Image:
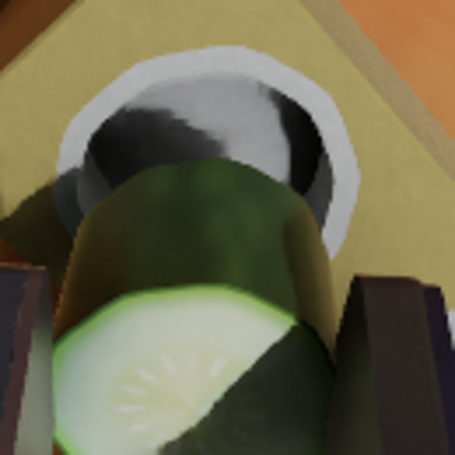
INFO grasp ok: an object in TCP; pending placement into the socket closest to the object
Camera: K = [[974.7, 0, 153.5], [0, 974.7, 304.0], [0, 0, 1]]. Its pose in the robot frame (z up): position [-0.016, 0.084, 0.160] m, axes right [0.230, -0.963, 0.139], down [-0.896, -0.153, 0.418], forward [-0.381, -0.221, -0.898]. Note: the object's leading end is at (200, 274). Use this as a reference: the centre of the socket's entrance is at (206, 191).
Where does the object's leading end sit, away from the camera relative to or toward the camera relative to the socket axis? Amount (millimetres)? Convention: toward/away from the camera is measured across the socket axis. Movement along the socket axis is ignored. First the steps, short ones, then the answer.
Leading end at (200, 274), socket at (206, 191)
Gap along the axis ≈ 14.0 mm
Pushed straight in, it lands at (202, 209)
Its miss has a component of 17.7 px away from the camera
Scale that way ≈ 6.65 px/mm
Offset = 17.7 / 6.65 = 2.7 mm
So: 2.7 mm away

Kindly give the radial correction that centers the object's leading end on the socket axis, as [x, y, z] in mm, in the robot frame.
[2.6, 0.3, 0.7]

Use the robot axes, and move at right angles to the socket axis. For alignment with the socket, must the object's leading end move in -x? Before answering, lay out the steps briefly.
Move right ≈ 0.4 mm, along [0.21, -0.96, 0.20]
Move away from the camera ≈ -2.7 mm, along [-0.94, -0.26, -0.23]
x: 0.4 × 0.21 + -2.7 × -0.94 = 2.6 mm
So: no

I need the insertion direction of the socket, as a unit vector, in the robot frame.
[0.27, -0.14, -0.95]

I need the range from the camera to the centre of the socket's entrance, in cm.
12.5 cm

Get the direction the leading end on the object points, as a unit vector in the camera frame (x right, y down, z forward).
[0.08, -0.61, 0.79]

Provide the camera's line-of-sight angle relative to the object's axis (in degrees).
36

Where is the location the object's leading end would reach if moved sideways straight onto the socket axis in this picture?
(204, 255)
